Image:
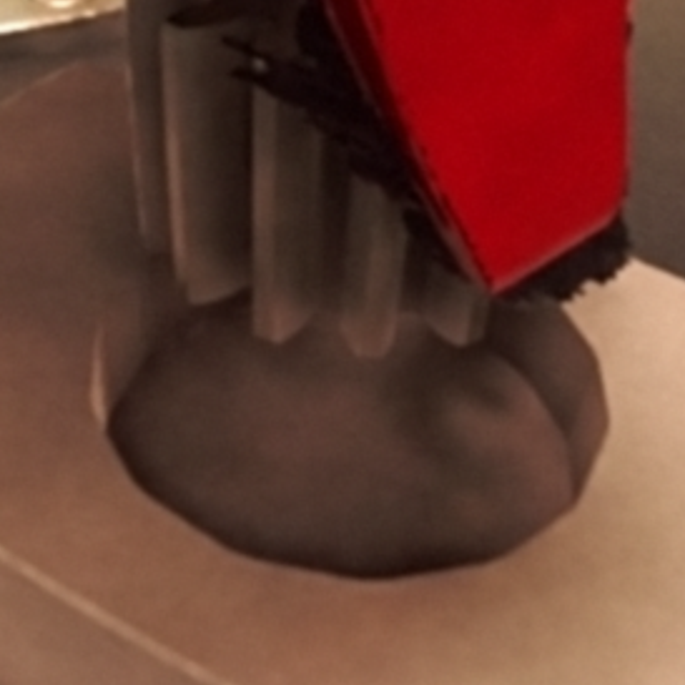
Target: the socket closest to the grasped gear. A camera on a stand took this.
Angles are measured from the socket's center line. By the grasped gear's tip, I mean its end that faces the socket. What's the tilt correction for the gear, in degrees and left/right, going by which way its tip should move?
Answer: 3° left

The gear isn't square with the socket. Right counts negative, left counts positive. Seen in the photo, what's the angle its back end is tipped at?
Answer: 3°

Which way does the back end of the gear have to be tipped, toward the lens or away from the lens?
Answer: Away from the lens

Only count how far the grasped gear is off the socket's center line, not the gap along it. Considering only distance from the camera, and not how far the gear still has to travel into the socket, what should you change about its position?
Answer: Move it closer to the camera

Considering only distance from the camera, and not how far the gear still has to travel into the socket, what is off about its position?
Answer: It is too far from the camera
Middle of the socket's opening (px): [355, 358]
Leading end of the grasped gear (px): [359, 209]
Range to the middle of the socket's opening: 7.7 cm
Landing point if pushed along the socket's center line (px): [356, 229]
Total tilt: 3°
